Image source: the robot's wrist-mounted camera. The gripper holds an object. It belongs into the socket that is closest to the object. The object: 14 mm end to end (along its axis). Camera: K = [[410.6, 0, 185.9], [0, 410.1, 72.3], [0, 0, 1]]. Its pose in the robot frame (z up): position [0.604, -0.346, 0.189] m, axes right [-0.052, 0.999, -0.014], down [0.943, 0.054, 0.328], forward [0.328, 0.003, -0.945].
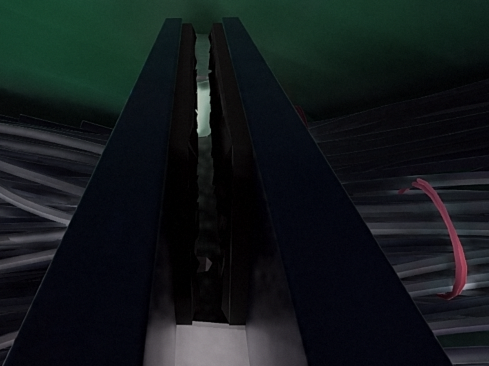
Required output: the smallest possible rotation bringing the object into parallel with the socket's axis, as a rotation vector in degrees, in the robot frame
[0, 0, -3]

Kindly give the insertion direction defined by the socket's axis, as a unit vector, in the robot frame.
[1.00, 0.00, 0.00]

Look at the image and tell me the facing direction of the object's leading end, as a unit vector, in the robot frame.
[1.00, 0.06, 0.00]

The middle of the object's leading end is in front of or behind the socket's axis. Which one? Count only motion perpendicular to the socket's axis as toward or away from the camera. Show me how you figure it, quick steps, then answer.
Leading end at (202, 138), socket at (199, 134)
Gap along the axis ≈ 0.1 mm
Pushed straight in, it lands at (202, 138)
Its miss has a component of 4.0 px toward the viewer
Scale that way ≈ 2.0 px/mm
Offset = 4.0 / 2.0 = 2.0 mm
Answer: In front

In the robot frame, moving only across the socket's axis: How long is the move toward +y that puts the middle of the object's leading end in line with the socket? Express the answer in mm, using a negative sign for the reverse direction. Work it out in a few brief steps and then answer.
Move to the right ≈ -0.7 mm, along [0.00, 1.00, 0.05]
Move away from the viewer ≈ 2.0 mm, along [0.00, 0.05, -1.00]
y: -0.7 × 1.0 + 2.0 × 0.05 = -0.6 mm
Answer: -0.6
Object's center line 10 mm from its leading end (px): (202, 98)
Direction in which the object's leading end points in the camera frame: [0.00, 0.95, 0.32]
